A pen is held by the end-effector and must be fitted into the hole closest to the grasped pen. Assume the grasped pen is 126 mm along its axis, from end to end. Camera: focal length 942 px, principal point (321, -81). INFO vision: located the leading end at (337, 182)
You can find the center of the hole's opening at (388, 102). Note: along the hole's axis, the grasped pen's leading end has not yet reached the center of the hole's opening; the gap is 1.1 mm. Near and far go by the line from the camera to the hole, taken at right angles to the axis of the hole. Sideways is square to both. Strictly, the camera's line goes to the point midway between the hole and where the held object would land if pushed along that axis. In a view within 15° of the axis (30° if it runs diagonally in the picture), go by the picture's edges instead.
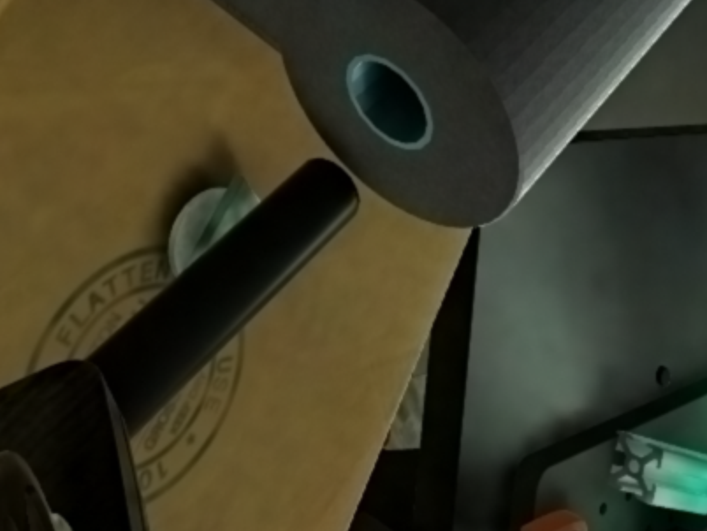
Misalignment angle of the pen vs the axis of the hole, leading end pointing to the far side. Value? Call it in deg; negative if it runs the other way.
3
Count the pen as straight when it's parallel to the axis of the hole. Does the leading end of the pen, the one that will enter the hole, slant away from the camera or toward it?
away
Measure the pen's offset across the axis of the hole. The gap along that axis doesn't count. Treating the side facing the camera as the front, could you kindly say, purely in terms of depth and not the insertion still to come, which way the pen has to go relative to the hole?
Toward the front
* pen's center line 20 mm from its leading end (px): (242, 272)
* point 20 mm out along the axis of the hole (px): (282, 198)
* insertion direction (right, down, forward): [0.66, -0.44, 0.61]
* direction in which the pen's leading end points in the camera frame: [0.64, -0.42, 0.64]
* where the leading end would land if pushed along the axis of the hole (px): (341, 177)
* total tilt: 3°
